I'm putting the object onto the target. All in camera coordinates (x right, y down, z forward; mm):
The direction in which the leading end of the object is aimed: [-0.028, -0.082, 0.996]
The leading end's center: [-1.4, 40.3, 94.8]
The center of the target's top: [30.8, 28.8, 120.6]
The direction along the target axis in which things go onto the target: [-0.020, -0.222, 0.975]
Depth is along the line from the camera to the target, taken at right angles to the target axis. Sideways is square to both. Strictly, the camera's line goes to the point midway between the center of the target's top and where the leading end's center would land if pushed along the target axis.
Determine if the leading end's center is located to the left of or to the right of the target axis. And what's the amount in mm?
left, 33.0 mm

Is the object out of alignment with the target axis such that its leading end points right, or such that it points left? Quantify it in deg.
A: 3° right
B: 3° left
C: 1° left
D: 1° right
B

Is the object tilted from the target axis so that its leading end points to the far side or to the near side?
far side
